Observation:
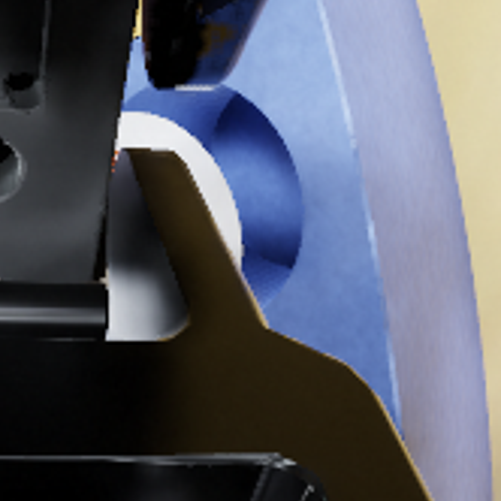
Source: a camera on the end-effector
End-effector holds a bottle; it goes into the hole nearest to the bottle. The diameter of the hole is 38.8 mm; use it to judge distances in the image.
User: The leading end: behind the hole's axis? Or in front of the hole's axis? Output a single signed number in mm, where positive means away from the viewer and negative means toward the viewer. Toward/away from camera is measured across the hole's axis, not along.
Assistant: 2
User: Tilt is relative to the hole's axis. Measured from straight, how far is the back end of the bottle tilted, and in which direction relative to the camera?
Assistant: 4°, away from the camera
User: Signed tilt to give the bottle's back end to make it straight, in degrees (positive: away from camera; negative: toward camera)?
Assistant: -4°
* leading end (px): [145, 231]
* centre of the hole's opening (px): [189, 204]
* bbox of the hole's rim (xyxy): [94, 77, 303, 326]
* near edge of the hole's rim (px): [295, 168]
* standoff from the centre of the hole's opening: 10 mm
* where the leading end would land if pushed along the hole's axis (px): [184, 218]
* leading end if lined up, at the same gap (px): [151, 216]
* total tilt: 4 degrees
